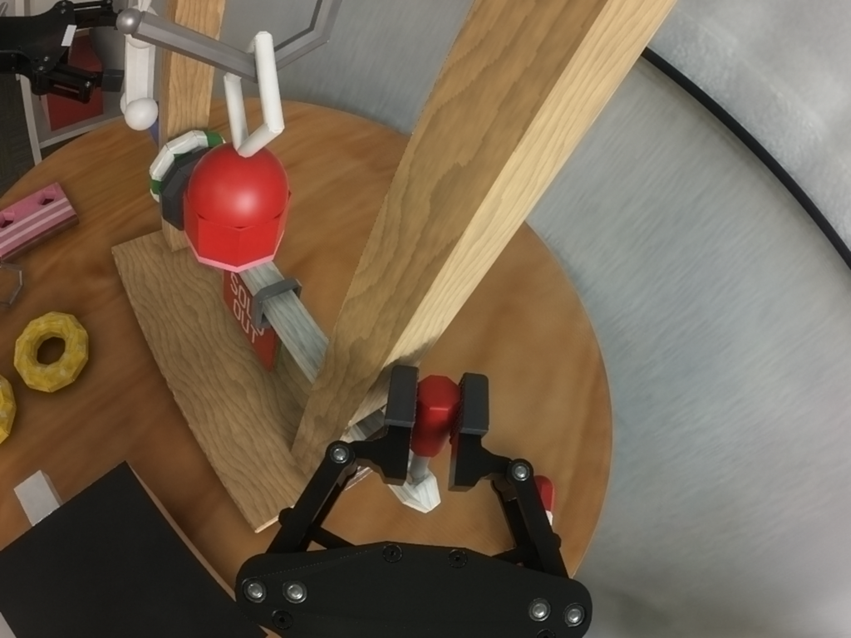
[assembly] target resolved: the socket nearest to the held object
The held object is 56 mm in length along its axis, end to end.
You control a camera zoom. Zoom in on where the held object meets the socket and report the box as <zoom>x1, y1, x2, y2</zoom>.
<zoom>380, 420, 480, 520</zoom>
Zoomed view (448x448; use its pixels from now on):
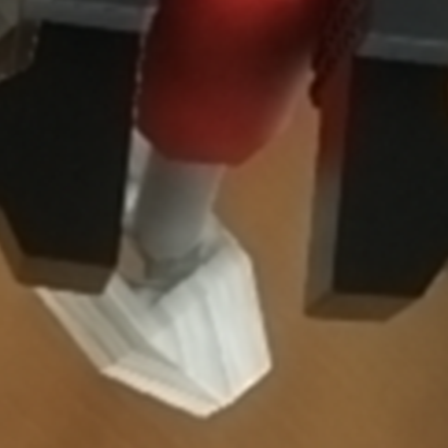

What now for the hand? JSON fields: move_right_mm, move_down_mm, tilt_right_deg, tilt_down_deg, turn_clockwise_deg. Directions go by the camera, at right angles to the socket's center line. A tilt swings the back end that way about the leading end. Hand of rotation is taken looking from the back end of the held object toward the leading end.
{"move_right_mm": -0.4, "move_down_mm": -1.1, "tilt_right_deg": 13, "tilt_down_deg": 9, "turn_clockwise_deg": 0}
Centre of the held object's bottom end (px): [160, 246]
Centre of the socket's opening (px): [151, 237]
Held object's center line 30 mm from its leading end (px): [208, 73]
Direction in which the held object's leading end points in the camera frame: [-0.14, 0.72, 0.68]
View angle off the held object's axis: 27°
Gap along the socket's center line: 1.3 mm
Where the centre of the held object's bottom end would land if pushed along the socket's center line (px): [155, 250]
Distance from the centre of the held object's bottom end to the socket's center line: 1.2 mm
